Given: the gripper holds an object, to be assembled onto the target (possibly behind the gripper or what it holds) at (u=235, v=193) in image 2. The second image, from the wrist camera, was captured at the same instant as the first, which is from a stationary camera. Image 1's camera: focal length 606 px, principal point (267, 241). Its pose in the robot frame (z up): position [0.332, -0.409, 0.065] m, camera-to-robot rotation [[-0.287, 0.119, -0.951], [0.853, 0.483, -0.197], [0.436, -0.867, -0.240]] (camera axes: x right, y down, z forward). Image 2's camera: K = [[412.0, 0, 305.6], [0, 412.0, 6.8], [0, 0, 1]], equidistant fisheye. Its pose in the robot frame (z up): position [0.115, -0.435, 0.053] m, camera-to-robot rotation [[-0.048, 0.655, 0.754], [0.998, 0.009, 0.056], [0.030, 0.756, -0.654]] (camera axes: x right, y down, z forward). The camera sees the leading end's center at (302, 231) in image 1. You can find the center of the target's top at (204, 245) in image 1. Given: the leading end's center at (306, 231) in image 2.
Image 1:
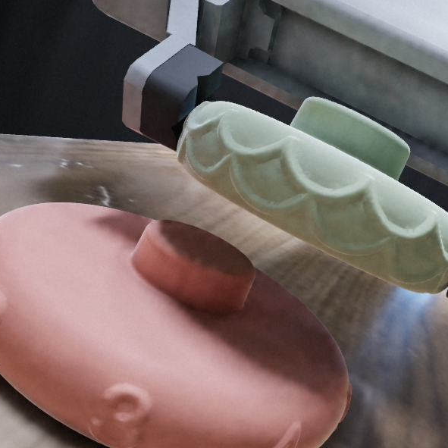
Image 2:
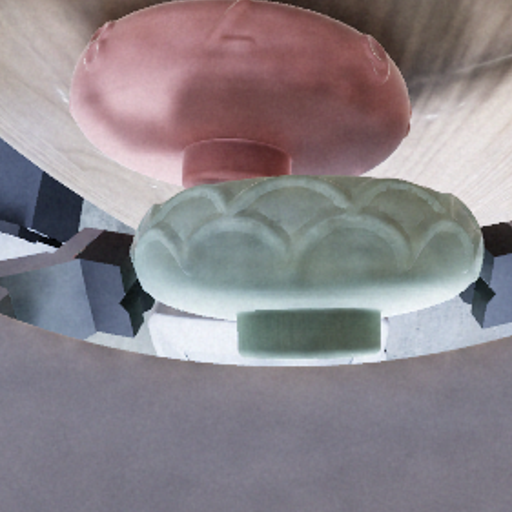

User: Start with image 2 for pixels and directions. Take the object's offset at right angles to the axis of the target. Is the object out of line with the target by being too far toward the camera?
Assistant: Yes
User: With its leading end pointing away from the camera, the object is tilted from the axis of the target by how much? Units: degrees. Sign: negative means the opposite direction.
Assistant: +8
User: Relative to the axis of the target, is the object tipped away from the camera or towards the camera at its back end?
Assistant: towards
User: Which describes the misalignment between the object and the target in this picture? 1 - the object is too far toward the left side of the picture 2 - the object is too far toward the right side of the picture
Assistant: 2
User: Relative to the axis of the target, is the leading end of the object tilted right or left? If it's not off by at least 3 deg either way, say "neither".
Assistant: neither
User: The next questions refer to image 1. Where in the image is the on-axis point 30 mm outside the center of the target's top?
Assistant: (265, 118)
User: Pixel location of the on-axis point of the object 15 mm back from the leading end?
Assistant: (334, 171)
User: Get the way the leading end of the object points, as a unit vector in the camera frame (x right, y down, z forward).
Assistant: [-0.46, 0.88, 0.10]
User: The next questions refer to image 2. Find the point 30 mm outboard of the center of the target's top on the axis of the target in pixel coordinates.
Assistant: (232, 318)
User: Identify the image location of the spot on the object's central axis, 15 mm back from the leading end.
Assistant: (308, 302)
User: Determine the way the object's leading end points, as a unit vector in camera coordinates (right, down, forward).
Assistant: [-0.02, -0.66, 0.76]
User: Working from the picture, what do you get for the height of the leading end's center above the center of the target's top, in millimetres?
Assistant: 11.1
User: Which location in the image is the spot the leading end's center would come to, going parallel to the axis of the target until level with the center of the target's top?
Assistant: (305, 182)
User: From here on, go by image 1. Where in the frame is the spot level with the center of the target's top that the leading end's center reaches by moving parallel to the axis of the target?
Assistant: (280, 273)
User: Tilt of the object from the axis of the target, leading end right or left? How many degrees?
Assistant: 1 deg left
